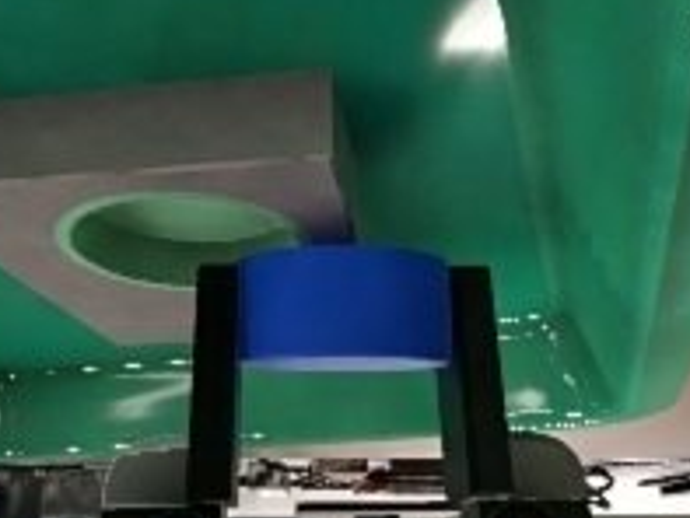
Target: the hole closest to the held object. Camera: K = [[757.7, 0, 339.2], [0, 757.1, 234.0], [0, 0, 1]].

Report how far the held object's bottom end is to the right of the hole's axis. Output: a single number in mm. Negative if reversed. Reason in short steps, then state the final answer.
Leading end at [341, 268], hole at [187, 248]
Gap along the axis ≈ 5.1 mm
Pushed straight in, it lands at [341, 242]
Its miss has a component of 153.8 px to the right
Scale that way ≈ 5.53 px/mm
Offset = 153.8 / 5.53 = 27.8 mm
Answer: 27.8
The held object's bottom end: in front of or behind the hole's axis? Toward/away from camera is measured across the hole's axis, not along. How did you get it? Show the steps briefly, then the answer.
Leading end at [341, 268], hole at [187, 248]
Gap along the axis ≈ 5.1 mm
Pushed straight in, it lands at [341, 242]
Its miss has a component of 11.1 px toward the viewer
Scale that way ≈ 2.14 px/mm
Offset = 11.1 / 2.14 = 5.2 mm
Answer: in front
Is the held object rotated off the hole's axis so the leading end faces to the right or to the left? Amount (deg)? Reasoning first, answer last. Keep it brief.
Leading end at [341, 268]
10 mm back along its center line: [341, 324]
If it were straight, that would be at [342, 322]
The difference has a component of 0.5 px to the right
At about 5.73 px/mm, that's 0.5 / 5.73 = 0.1 mm
Its rear end leans asin(0.1 / 10) = 1° that way, so its leading end points to the left
Answer: left, 1°
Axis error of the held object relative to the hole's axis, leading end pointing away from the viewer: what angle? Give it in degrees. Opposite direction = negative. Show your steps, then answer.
If it were straight, the held object would be seen about 69° from end-on
It's seen about 79° from end-on
Its rear end leans 79 - 69 = 10° away from the viewer, so its leading end points toward the viewer
Answer: -10
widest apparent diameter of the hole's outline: 232 px
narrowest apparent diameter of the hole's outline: 87 px
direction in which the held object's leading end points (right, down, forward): [0.00, -0.97, 0.23]
